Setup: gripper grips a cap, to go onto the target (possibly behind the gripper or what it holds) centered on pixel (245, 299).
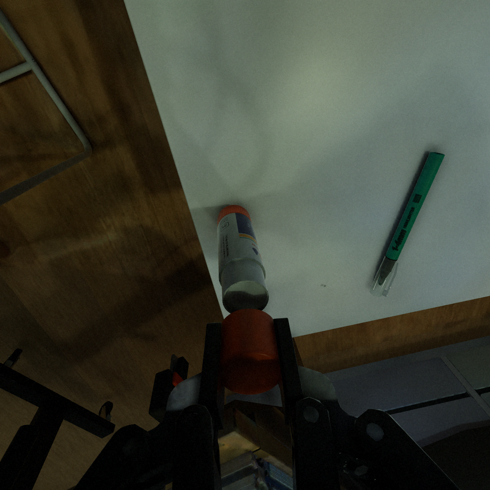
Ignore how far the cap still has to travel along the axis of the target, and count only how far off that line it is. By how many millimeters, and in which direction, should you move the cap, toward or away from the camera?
8.8 mm toward the camera
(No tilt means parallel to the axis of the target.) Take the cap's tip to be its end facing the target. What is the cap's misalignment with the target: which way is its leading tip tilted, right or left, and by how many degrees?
Right, 3 degrees
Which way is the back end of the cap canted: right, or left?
It's canted left.
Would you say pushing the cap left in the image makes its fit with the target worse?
Yes
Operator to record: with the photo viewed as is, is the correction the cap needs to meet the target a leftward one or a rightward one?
Rightward
